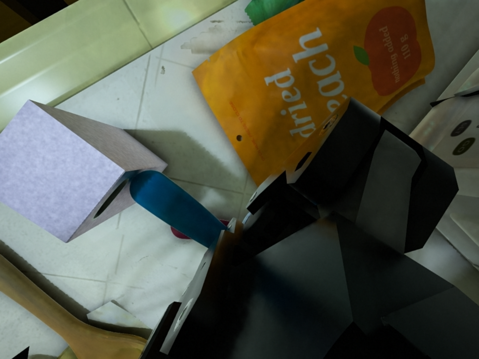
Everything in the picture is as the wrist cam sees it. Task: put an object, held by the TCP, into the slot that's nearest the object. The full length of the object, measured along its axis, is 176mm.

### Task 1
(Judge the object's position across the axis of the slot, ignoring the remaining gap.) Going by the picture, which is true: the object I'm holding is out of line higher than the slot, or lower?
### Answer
higher
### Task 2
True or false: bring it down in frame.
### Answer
True
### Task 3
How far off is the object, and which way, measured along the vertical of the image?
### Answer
16 mm toward the top
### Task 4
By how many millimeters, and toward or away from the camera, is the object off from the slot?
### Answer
4 mm away from the camera.
